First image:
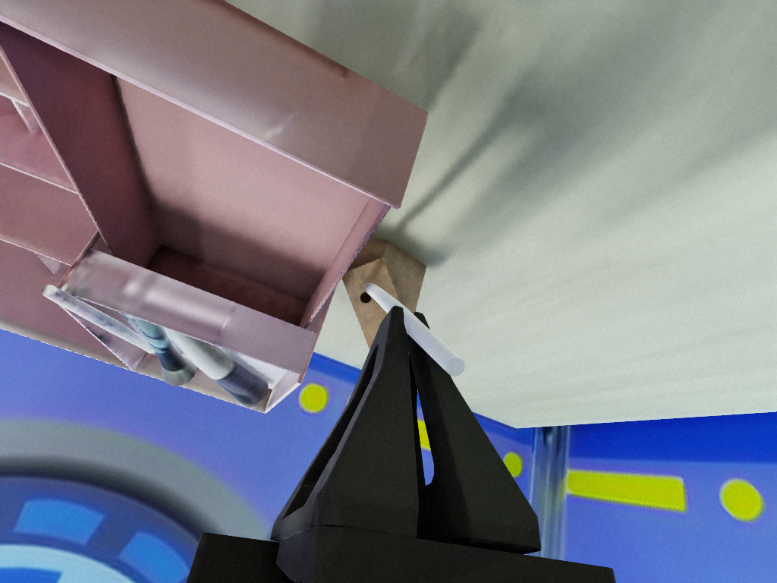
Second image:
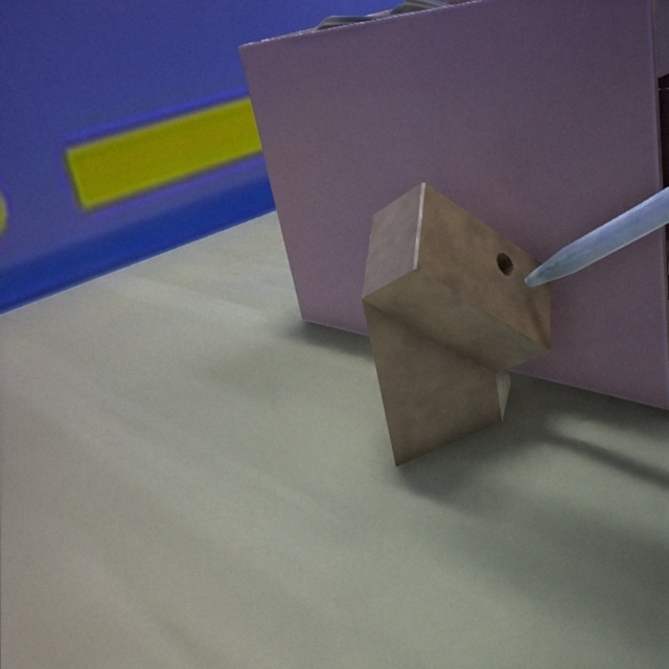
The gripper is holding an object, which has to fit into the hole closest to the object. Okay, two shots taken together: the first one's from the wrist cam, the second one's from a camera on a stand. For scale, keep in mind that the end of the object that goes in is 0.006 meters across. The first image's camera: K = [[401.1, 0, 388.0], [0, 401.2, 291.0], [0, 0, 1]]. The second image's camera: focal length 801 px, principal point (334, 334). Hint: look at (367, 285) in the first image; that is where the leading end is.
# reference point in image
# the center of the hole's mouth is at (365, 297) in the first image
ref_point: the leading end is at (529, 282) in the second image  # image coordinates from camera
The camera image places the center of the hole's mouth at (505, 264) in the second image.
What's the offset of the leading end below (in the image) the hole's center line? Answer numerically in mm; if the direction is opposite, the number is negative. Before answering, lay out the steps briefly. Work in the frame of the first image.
Leading end at (367, 285), hole at (365, 297)
Gap along the axis ≈ 2.9 mm
Pushed straight in, it lands at (367, 285)
Its miss has a component of 12.2 px toward the top of the picture
Scale that way ≈ 1.7 px/mm
Offset = 12.2 / 1.7 = 7.2 mm
So: -7.2
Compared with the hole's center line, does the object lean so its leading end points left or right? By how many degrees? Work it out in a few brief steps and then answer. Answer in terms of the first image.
Leading end at (367, 285)
50 mm back along its center line: (383, 300)
If it were straight, that would be at (365, 284)
The difference has a component of 18.2 px right
At about 2.18 px/mm, that's 18.2 / 2.18 = 8.3 mm
Its rear end leans asin(8.3 / 50) = 10° that way, so its leading end points left
So: 10° left
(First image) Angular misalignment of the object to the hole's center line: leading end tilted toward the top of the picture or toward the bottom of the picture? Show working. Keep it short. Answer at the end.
Leading end at (367, 285)
50 mm back along its center line: (383, 300)
If it were straight, that would be at (365, 284)
The difference has a component of 16.0 px toward the bottom of the picture
At about 2.18 px/mm, that's 16.0 / 2.18 = 7.3 mm
Its rear end leans asin(7.3 / 50) = 8° that way, so its leading end points toward the top of the picture
So: Up
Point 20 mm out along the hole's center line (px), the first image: (364, 298)
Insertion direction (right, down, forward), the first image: [-0.04, 0.00, 1.00]
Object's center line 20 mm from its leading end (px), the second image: (581, 252)
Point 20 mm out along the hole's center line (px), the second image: (567, 233)
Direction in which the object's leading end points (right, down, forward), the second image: [-0.43, 0.31, 0.85]
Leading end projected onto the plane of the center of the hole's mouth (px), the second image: (520, 286)
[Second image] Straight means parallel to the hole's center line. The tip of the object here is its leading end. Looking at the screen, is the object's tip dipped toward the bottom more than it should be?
Yes
